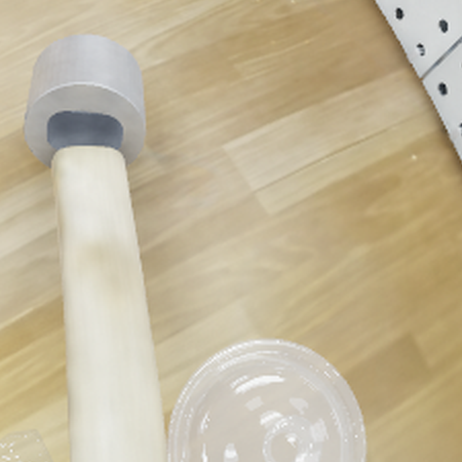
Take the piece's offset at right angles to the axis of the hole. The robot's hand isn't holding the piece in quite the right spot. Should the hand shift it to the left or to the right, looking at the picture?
It should shift it to the left.

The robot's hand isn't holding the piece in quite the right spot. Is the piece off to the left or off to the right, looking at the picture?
It's off to the right.

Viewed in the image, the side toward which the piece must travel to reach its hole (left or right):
Left

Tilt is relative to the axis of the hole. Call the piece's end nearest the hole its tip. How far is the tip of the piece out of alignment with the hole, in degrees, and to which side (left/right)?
7 degrees, left

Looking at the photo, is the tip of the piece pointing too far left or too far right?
It's pointing too far left.

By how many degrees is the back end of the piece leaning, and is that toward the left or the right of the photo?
7°, toward the right.

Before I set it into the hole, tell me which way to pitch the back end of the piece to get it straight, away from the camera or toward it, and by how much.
Toward the camera by 5°

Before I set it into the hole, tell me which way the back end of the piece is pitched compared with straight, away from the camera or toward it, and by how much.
Away from the camera by 5°

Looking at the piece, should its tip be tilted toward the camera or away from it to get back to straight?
away

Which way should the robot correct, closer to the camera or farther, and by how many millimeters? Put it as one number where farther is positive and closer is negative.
-11.9 mm
